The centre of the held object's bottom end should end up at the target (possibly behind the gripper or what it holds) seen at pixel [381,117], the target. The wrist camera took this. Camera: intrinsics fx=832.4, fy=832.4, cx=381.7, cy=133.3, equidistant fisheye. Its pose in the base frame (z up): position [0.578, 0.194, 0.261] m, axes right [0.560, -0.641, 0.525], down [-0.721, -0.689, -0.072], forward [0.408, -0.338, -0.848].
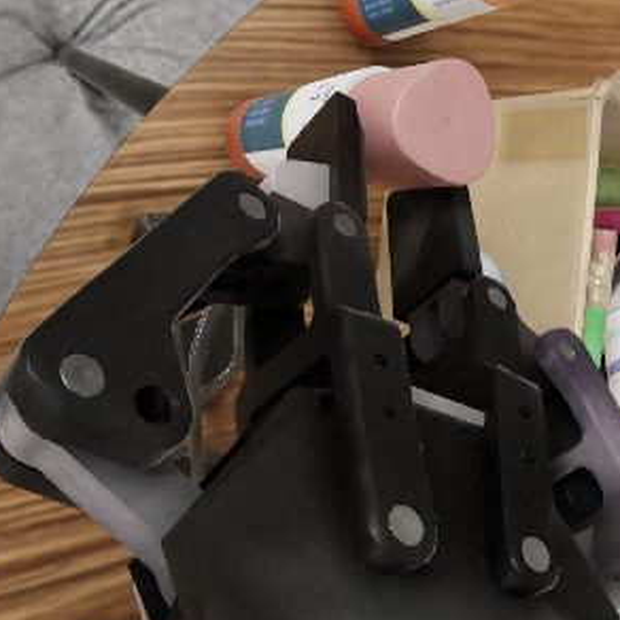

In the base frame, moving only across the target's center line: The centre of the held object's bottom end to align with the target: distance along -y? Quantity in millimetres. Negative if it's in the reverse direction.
3.9
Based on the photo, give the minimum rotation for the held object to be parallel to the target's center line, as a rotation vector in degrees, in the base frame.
[0, 0, 0]
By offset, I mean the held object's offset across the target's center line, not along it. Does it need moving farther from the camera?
Yes.
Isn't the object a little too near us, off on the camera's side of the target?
Yes
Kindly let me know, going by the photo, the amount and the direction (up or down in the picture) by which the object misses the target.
Down, 3.5 mm
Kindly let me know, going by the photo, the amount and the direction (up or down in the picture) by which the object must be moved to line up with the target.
Up, 3.5 mm
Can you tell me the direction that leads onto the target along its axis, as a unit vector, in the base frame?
[0.00, 0.00, -1.00]
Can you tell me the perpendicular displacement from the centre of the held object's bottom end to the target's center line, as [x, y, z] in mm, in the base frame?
[10.4, -3.9, 0.0]
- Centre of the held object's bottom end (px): (388,131)
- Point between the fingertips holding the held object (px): (374,153)
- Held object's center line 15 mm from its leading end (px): (425,125)
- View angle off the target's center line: 32.2°
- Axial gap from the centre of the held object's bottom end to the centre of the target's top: 18.9 mm
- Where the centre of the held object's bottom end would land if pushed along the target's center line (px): (348,136)
